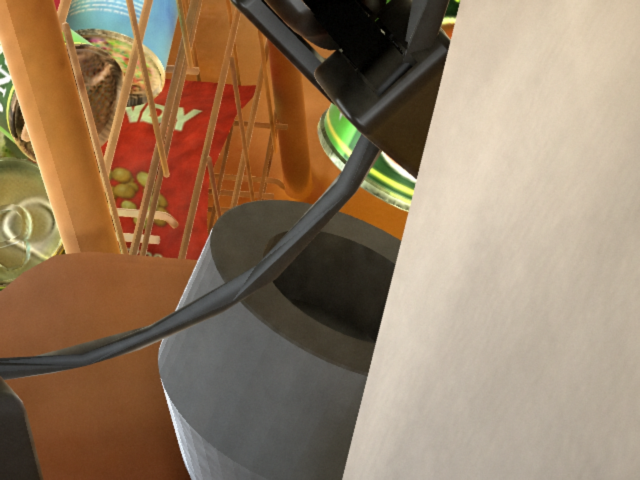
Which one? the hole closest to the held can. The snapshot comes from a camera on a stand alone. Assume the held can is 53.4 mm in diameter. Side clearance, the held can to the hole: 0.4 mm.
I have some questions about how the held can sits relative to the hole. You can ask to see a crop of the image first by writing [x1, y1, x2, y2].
[170, 30, 530, 390]
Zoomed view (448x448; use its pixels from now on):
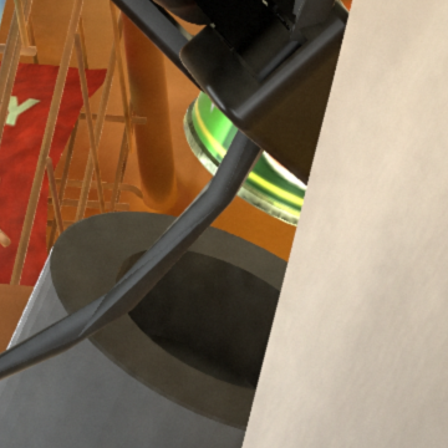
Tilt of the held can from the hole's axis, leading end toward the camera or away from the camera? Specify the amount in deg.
0.9 deg away
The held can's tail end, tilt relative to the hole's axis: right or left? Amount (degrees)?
0.7 deg right
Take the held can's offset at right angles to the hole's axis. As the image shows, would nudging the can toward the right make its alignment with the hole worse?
No
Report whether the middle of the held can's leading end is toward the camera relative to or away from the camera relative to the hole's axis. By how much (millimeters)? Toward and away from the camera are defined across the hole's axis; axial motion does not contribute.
2.3 mm toward
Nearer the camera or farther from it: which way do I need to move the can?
Farther from it.
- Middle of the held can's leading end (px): (291, 167)
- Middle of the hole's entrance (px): (222, 317)
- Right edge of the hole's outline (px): (326, 369)
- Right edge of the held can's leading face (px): (397, 221)
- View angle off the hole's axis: 61.3 deg
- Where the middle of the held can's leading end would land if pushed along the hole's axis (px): (215, 319)
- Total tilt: 1.1 deg
